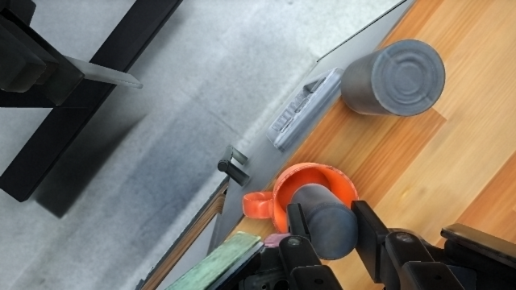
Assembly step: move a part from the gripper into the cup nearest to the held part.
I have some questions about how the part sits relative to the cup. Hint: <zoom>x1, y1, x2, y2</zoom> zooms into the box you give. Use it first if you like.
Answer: <zoom>220, 110, 390, 280</zoom>
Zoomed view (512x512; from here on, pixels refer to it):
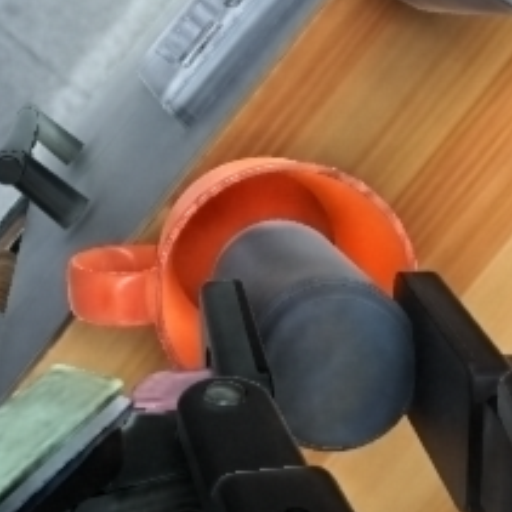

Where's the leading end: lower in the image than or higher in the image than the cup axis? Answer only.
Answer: higher

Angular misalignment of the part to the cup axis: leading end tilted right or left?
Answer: right

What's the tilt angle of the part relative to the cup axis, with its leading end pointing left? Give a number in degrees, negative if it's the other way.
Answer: -2.7

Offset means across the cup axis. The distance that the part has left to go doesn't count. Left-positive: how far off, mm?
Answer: 4.0 mm

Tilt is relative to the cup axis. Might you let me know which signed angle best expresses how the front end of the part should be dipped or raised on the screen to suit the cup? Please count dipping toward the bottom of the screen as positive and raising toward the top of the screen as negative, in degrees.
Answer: -3.1°

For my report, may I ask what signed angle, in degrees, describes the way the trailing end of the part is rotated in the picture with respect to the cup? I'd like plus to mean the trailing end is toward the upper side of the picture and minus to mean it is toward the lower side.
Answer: +3.1°
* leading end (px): (277, 286)
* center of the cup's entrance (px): (287, 294)
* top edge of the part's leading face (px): (278, 219)
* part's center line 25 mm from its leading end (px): (300, 319)
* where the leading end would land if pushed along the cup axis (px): (268, 274)
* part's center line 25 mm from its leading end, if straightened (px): (306, 326)
